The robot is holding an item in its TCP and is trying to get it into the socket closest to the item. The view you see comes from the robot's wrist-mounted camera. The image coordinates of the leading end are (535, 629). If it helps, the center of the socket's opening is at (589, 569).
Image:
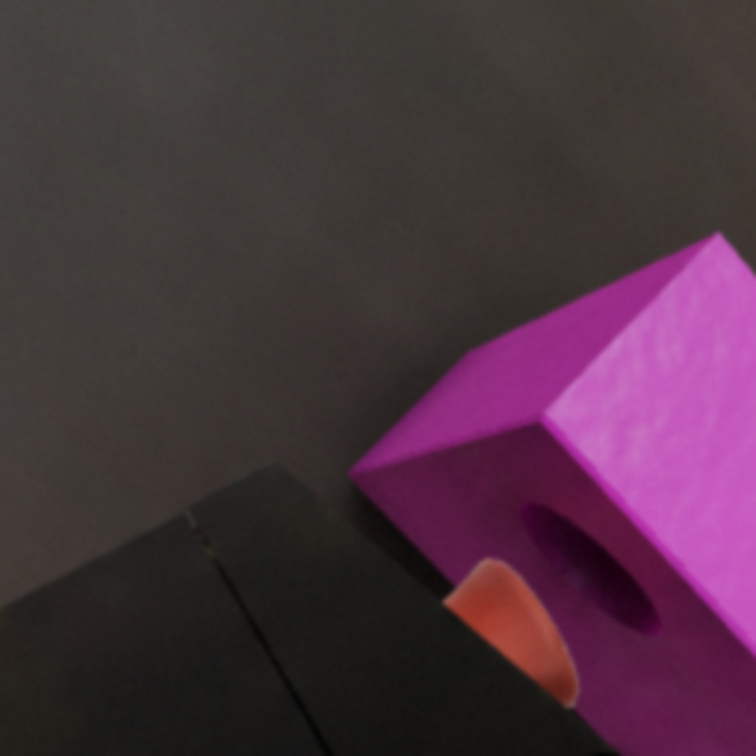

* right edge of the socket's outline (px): (658, 634)
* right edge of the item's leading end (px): (580, 701)
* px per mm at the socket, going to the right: 10.5
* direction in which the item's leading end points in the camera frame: [0.83, -0.50, 0.24]
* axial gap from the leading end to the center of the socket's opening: 7.1 mm
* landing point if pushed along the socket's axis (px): (583, 576)
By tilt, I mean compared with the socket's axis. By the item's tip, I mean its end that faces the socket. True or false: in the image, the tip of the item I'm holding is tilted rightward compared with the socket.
True
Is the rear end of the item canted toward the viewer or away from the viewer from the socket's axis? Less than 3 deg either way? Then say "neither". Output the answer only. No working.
neither
